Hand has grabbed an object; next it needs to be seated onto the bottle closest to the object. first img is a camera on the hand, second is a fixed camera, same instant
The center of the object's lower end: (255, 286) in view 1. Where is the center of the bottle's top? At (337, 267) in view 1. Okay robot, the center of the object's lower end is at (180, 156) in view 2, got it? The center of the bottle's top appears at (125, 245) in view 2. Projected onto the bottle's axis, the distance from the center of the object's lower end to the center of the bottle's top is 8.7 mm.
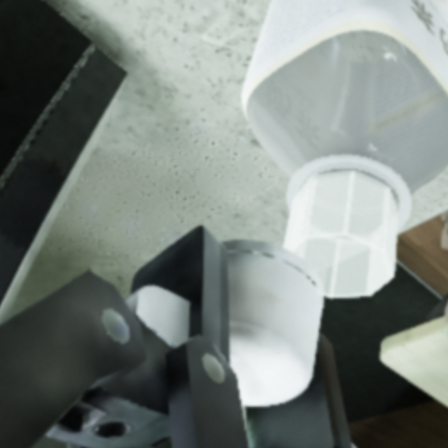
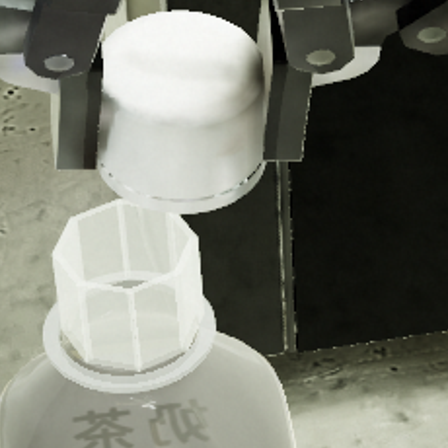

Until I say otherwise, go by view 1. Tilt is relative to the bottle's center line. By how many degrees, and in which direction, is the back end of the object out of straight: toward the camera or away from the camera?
4°, toward the camera
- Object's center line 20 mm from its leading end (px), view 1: (236, 361)
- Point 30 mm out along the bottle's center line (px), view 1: (320, 383)
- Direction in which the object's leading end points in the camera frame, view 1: [0.15, -0.63, 0.76]
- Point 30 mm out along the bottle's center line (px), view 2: (113, 116)
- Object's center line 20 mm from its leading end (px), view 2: (179, 73)
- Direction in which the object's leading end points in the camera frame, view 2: [-0.01, 0.72, 0.70]
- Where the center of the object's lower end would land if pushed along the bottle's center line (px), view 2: (183, 192)
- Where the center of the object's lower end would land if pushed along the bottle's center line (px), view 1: (262, 256)
